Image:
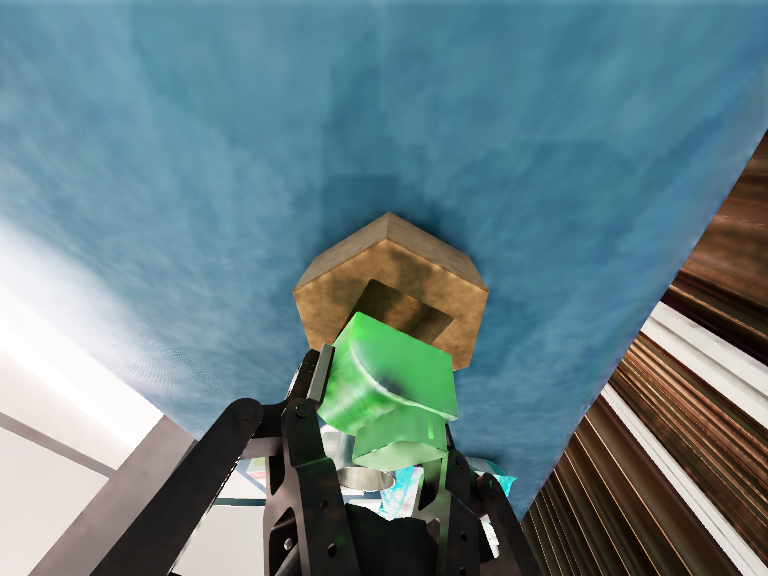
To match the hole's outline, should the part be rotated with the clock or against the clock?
against
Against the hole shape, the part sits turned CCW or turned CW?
CW
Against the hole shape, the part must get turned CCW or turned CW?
CCW
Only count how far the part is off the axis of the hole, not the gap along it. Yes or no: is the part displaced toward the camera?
No
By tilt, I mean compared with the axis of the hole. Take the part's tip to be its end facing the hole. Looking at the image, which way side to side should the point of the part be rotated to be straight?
Left
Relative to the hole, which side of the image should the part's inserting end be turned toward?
Left
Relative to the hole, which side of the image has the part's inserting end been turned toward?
Right
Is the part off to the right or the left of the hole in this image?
The left
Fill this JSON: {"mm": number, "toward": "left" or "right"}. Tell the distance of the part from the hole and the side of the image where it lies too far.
{"mm": 6.0, "toward": "left"}
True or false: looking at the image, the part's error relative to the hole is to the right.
False
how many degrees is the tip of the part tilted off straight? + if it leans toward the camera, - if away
+7°
